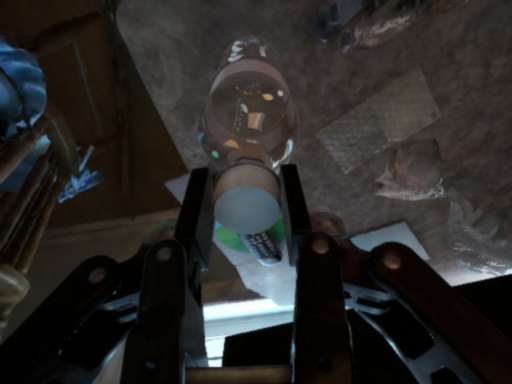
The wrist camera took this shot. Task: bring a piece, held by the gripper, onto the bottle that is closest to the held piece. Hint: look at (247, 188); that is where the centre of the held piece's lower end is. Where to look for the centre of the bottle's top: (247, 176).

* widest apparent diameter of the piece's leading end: 67 px
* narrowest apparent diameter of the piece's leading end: 53 px
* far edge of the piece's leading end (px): (246, 213)
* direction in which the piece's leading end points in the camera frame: [0.00, -0.63, 0.78]
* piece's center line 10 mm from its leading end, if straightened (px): (247, 203)
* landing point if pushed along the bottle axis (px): (248, 171)
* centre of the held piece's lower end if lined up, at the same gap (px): (247, 194)
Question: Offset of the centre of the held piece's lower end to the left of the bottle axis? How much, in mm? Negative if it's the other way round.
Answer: -0.1
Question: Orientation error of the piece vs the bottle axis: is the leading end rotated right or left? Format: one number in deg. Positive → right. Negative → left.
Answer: 0
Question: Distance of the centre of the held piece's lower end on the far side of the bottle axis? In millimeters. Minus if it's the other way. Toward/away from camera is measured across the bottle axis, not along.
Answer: -3.2
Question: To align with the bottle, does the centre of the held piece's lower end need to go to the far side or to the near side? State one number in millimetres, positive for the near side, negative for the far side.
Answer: -3.2
